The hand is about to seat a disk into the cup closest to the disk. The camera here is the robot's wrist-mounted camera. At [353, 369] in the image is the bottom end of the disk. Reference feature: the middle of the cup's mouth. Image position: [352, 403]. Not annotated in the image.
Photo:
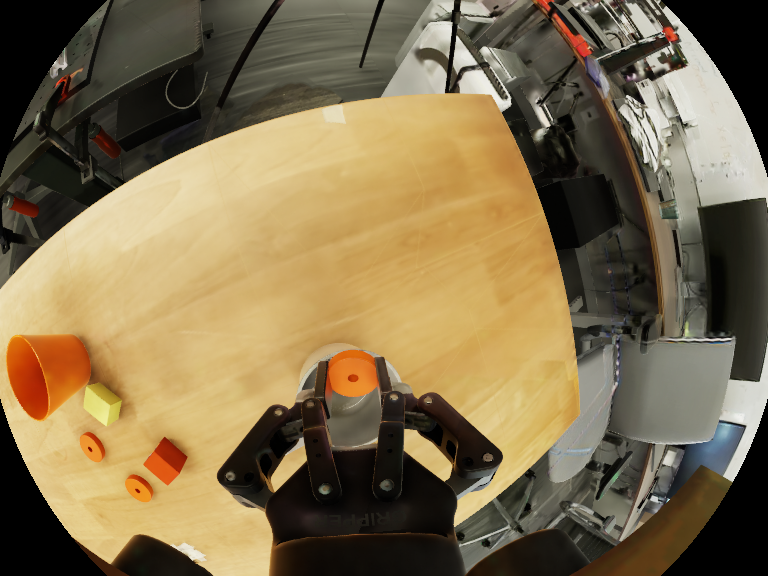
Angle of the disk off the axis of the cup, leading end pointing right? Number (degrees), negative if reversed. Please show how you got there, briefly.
Leading end at [353, 369]
10 mm back along its center line: [353, 378]
If it were straight, that would be at [356, 373]
The difference has a component of 2.9 px left
At about 1.42 px/mm, that's 2.9 / 1.42 = 2.0 mm
Its back end leans asin(2.0 / 10) = 12° that way, so its leading end points right
Final answer: +12

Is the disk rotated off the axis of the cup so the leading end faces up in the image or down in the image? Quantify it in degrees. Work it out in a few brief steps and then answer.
Leading end at [353, 369]
10 mm back along its center line: [353, 378]
If it were straight, that would be at [356, 373]
The difference has a component of 5.4 px down in the image
At about 1.37 px/mm, that's 5.4 / 1.37 = 3.9 mm
Its back end leans asin(3.9 / 10) = 23° that way, so its leading end points up in the image
Final answer: up, 23 degrees

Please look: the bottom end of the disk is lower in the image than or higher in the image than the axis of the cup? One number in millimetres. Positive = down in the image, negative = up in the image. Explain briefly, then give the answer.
Leading end at [353, 369], cup at [352, 403]
Gap along the axis ≈ 8.9 mm
Pushed straight in, it lands at [350, 366]
Its miss has a component of 36.6 px up in the image
Scale that way ≈ 1.22 px/mm
Offset = 36.6 / 1.22 = 30.0 mm
Final answer: -30.0
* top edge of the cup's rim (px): [350, 352]
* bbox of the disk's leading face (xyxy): [327, 349, 378, 388]
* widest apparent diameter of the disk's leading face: 51 px
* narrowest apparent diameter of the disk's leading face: 39 px
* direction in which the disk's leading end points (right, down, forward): [-0.11, -0.39, 0.92]
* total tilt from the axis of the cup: 26 degrees
